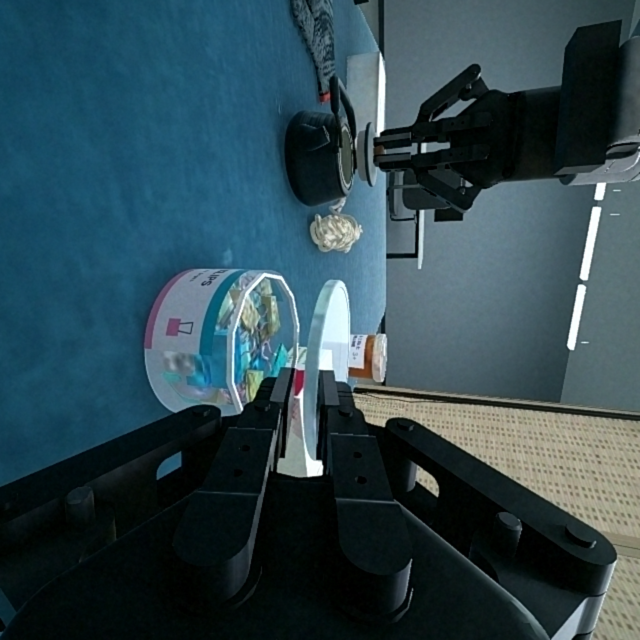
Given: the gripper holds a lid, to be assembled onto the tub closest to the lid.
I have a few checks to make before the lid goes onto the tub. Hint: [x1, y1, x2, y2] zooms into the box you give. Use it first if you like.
[80, 130, 450, 500]
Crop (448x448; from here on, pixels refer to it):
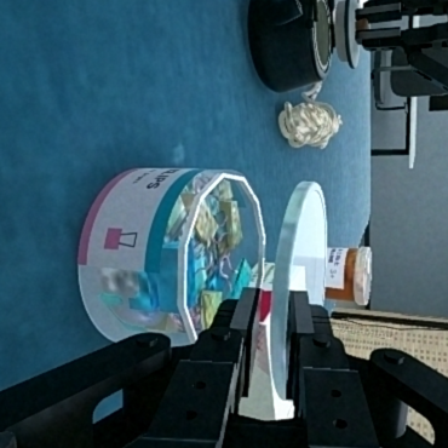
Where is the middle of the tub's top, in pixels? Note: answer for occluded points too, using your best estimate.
(232, 265)
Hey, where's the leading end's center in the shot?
(298, 287)
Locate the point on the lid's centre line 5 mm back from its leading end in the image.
(308, 288)
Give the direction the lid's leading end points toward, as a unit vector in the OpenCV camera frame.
[-0.97, -0.06, 0.22]
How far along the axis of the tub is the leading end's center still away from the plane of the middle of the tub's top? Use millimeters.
38.6 mm
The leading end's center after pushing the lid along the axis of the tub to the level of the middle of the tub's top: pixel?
(226, 281)
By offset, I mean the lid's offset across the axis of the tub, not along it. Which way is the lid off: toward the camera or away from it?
Toward the camera, 5.2 mm.
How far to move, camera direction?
5.2 mm away from the camera.
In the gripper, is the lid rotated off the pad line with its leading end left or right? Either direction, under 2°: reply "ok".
Left
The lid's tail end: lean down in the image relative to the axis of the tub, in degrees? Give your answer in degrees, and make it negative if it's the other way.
1
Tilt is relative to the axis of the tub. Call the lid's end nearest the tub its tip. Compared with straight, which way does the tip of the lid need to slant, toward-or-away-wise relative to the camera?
Away from the camera
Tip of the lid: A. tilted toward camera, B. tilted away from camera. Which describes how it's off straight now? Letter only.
A
